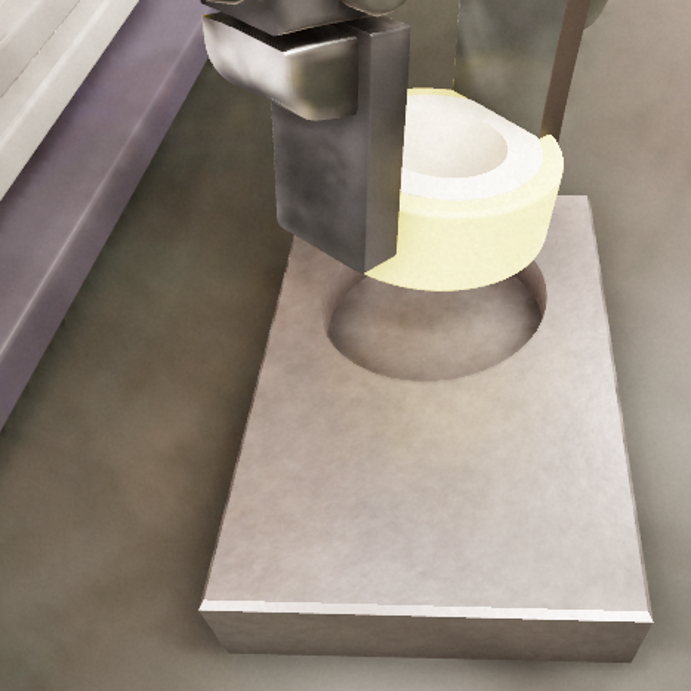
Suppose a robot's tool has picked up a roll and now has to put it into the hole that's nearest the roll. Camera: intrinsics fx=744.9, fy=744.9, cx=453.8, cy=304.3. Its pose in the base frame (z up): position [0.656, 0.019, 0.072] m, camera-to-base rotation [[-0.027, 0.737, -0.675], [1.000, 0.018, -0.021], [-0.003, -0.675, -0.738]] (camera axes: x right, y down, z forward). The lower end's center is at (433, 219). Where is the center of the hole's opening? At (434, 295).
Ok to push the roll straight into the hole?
Not yet. Tilt the roll's tail end 8 degrees left and 3 degrees to the near side, pivoting on its lower end. Shift the roll 4.2 mm to the near side. Then slide it straight in.
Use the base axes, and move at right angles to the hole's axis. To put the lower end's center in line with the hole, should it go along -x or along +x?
+x
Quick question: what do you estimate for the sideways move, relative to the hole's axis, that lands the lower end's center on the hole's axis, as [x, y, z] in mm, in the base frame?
[4.2, 0.1, 0.0]
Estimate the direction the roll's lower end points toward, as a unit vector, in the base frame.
[0.06, -0.13, -0.99]
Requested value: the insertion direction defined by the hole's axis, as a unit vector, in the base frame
[0.00, 0.00, -1.00]
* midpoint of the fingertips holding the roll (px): (433, 205)
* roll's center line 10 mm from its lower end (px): (439, 174)
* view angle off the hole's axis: 43 degrees
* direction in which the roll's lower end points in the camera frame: [-0.13, 0.71, 0.69]
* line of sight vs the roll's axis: 53 degrees
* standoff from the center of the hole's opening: 16.0 mm
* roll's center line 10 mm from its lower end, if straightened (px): (431, 176)
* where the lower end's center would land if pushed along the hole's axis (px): (434, 279)
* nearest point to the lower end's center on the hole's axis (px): (432, 234)
